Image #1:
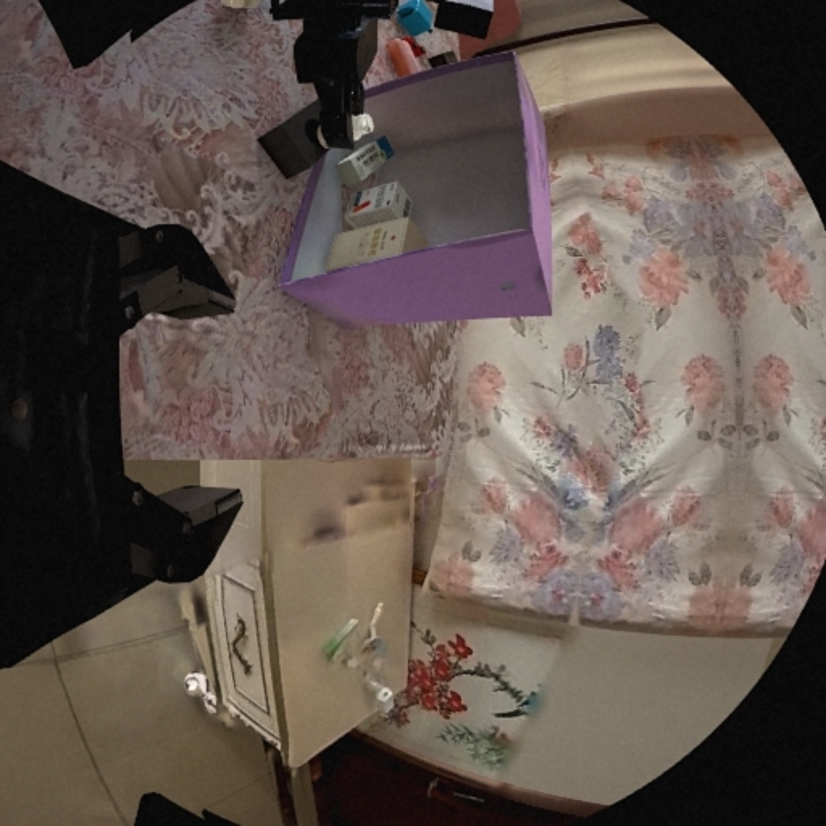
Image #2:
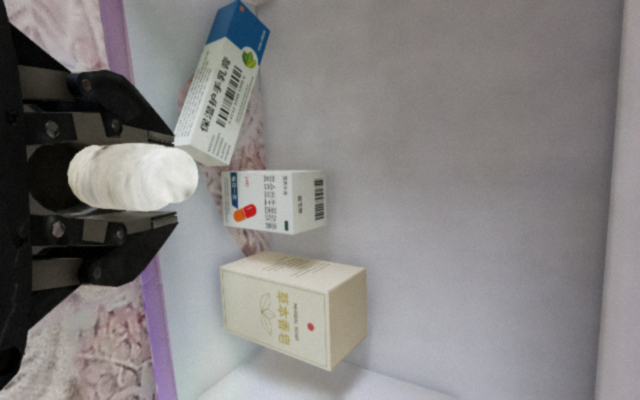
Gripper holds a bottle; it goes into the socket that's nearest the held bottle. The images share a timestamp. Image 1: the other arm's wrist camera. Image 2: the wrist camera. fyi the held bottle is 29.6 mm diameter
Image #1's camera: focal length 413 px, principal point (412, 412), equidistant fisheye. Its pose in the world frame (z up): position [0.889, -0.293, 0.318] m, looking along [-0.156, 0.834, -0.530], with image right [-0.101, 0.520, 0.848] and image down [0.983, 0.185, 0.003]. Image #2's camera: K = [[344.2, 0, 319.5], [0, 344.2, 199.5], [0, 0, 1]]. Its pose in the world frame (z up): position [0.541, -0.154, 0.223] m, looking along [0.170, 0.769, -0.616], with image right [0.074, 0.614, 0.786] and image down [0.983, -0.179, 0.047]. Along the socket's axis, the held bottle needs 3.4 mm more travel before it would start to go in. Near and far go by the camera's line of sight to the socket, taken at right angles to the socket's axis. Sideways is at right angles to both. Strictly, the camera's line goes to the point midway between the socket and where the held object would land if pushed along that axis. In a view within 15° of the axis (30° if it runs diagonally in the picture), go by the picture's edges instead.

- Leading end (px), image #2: (100, 176)
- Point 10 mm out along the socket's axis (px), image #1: (323, 128)
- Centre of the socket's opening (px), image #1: (316, 132)
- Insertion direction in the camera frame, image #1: [-0.85, 0.00, 0.53]
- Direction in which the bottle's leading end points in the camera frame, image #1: [-0.91, -0.04, 0.40]
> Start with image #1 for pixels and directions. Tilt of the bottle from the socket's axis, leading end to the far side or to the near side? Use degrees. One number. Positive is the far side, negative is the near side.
-4
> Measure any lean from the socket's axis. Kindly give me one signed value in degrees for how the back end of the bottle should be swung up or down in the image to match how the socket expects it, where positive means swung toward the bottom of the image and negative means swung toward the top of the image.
-7°
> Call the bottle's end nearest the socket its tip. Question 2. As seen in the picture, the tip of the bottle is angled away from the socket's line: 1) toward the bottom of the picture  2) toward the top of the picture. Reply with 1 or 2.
2
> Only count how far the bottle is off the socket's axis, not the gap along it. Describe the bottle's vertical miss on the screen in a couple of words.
Too far down
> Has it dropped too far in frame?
Yes
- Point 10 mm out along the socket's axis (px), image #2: (82, 176)
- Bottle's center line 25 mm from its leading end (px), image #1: (343, 130)
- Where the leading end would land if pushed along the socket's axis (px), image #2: (97, 176)
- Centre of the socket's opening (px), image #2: (74, 176)
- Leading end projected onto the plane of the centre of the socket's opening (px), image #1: (321, 138)
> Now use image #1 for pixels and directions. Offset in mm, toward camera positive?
-3.8 mm
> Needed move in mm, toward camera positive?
3.8 mm
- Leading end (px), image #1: (324, 136)
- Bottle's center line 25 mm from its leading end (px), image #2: (132, 176)
